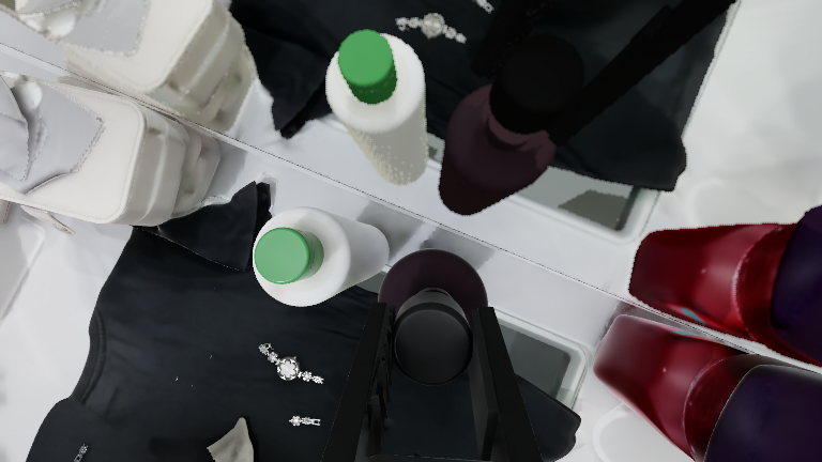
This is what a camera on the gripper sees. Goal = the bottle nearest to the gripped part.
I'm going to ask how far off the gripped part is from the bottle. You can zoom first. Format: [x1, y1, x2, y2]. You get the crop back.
[370, 270, 500, 400]
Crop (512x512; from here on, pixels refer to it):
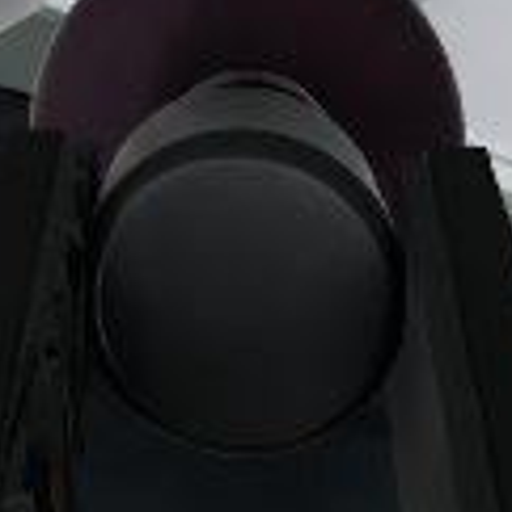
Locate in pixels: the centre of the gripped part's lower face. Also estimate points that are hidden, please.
(239, 225)
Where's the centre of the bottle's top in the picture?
(249, 177)
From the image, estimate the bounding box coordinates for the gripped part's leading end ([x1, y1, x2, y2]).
[97, 85, 382, 366]
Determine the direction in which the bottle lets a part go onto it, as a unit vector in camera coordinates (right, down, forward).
[0.05, 0.05, 1.00]
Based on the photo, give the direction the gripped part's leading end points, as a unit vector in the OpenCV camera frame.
[0.05, -0.02, 1.00]
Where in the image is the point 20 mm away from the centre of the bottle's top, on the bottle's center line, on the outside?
(252, 214)
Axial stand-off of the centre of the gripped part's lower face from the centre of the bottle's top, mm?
Unclear from nearly end-on: probably 11 to 29 mm. A look from the side would settle it.
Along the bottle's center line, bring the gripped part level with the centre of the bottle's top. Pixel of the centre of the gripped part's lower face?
(237, 188)
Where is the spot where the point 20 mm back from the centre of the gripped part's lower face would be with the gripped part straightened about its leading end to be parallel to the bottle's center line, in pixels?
(241, 277)
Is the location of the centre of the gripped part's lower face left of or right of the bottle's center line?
Left
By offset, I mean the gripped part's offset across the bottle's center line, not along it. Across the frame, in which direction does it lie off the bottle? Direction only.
left
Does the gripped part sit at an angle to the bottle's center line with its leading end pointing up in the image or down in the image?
Up
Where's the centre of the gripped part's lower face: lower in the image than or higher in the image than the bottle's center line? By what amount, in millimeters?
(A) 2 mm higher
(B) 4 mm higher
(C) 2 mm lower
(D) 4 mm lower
C
